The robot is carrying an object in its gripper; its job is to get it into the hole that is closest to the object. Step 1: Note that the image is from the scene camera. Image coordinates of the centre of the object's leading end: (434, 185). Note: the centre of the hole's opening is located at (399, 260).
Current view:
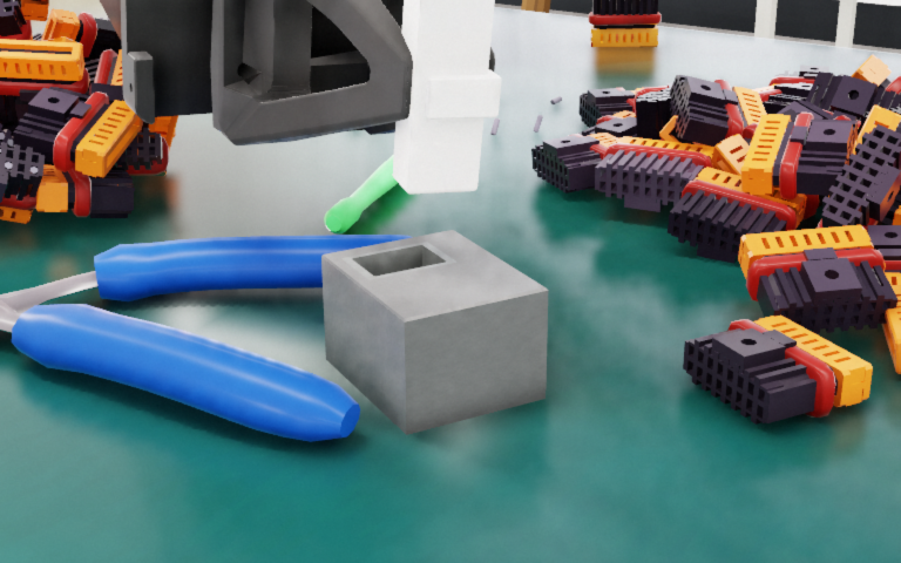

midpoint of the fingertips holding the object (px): (451, 85)
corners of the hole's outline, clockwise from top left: (351, 258), (422, 244), (447, 261), (374, 276)
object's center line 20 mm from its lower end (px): (440, 105)
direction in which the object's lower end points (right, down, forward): [-0.08, 0.92, 0.40]
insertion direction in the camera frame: [0.01, 0.93, 0.38]
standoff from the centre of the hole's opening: 18.1 mm
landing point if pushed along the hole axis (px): (435, 255)
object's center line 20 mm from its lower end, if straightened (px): (433, 105)

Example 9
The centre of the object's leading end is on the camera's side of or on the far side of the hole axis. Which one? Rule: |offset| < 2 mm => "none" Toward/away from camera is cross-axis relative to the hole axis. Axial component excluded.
far side

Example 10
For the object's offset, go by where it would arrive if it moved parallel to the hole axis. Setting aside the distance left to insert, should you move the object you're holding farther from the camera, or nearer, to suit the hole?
Nearer

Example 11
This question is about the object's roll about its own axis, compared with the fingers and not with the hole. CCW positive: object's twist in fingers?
-8°

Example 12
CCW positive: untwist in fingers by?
+8°

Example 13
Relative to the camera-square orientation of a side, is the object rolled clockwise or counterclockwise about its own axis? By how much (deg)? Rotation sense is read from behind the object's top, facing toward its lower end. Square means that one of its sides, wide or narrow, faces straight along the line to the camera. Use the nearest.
21° counterclockwise

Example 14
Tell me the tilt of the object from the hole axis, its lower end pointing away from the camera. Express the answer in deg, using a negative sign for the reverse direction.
1

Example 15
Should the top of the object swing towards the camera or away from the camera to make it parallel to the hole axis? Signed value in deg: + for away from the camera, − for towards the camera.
1

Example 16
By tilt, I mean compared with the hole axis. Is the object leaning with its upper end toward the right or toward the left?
Its upper end is leaning toward the right.

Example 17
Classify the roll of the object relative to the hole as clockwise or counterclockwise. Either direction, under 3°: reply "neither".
clockwise

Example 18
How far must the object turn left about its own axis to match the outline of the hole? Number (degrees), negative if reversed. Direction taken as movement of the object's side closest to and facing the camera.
-9
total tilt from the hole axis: 5°
